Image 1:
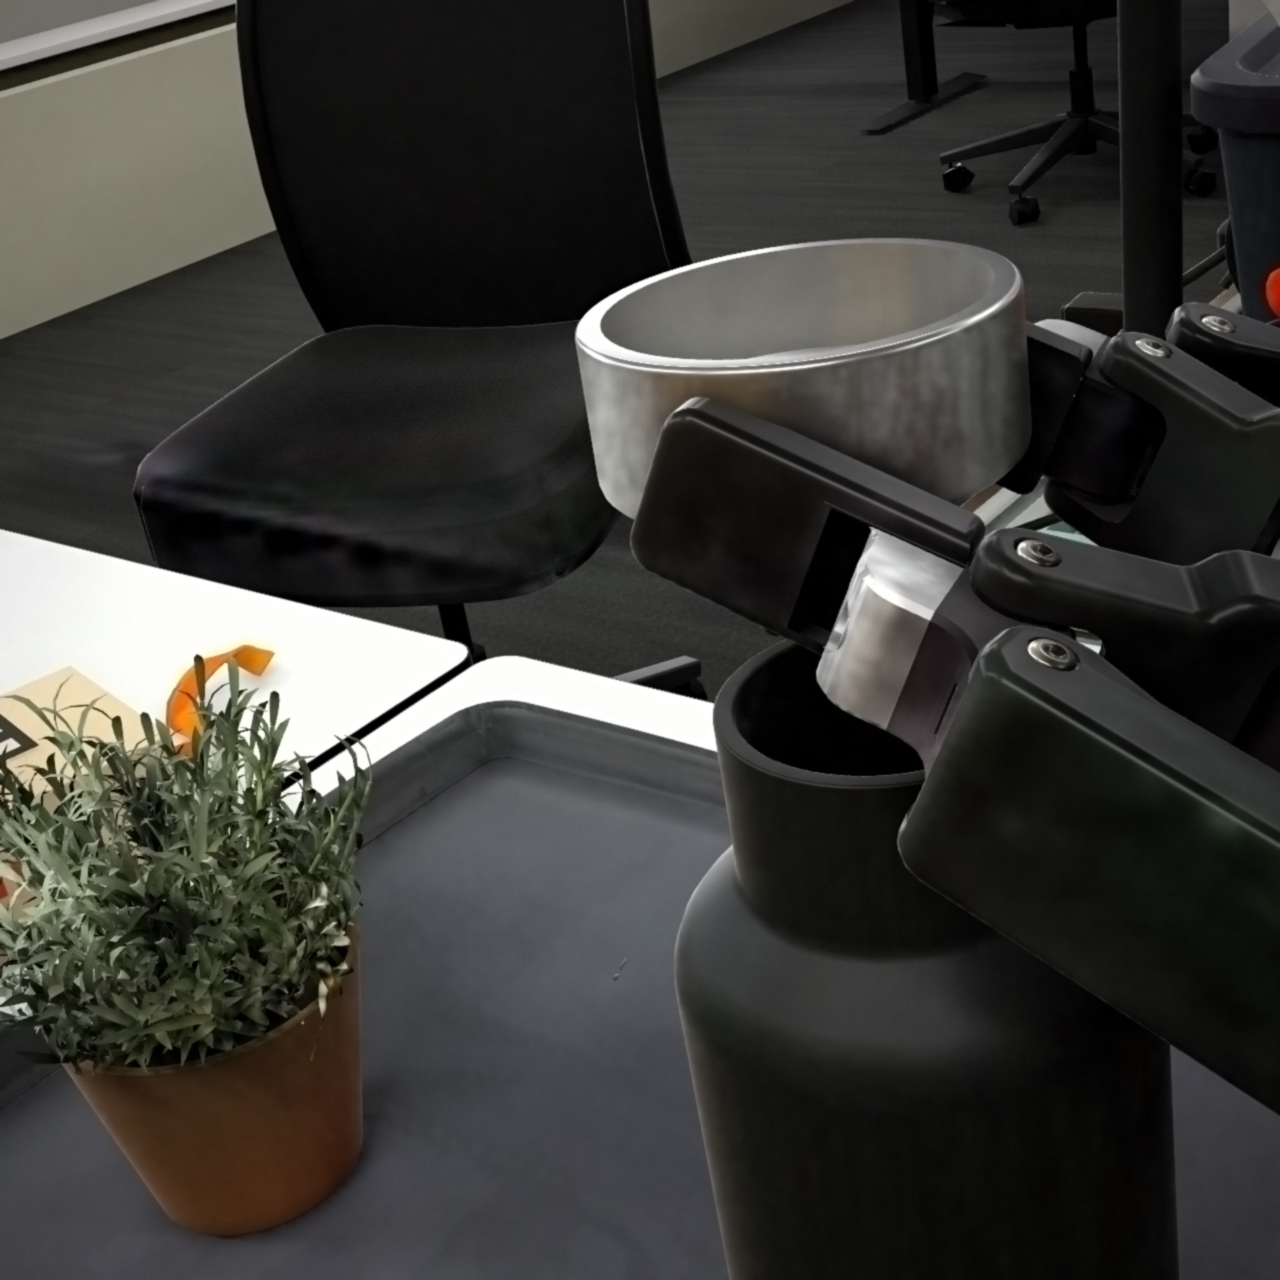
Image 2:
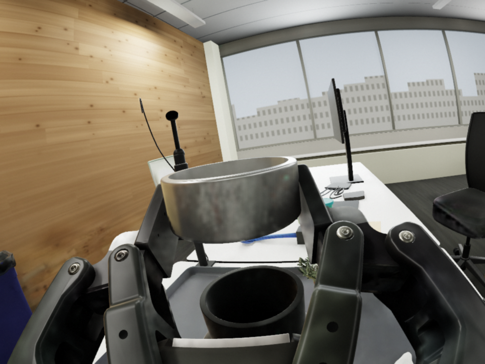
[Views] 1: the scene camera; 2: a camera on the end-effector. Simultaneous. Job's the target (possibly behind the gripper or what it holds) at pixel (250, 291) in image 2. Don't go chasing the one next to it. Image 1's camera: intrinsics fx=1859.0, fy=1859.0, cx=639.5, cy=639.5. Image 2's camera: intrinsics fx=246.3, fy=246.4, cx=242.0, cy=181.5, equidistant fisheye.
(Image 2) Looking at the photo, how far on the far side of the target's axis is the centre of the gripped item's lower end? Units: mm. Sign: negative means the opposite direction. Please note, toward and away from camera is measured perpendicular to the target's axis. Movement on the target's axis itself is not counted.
6

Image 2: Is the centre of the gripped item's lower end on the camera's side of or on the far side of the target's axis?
Far side

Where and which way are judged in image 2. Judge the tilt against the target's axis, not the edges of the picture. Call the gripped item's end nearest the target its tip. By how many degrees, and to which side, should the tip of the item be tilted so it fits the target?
2° to the right

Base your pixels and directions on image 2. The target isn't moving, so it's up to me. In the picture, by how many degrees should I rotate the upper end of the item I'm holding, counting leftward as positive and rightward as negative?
2°

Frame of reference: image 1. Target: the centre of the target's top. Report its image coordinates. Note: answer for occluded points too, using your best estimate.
(885, 693)

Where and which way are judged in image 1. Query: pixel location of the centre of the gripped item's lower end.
(813, 459)

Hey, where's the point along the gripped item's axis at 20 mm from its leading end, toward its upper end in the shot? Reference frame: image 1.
(796, 311)

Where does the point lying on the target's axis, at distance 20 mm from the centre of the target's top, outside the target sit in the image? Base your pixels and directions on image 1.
(870, 563)

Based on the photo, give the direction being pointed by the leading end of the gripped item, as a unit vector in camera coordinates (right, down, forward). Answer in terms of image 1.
[0.15, 0.90, 0.42]

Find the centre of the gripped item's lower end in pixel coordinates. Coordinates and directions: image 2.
(235, 216)

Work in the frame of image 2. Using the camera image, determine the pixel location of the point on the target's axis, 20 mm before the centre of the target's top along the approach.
(243, 254)

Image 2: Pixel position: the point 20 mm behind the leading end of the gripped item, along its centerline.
(228, 171)

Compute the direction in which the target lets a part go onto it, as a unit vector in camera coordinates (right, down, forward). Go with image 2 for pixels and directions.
[0.17, 0.97, 0.18]

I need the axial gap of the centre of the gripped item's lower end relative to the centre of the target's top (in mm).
35 mm

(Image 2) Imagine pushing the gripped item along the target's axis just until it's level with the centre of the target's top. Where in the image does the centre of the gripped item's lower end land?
(248, 284)

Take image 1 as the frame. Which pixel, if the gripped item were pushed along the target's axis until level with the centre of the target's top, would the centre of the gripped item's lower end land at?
(842, 694)

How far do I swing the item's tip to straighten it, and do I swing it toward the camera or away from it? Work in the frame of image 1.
2°, away from the camera
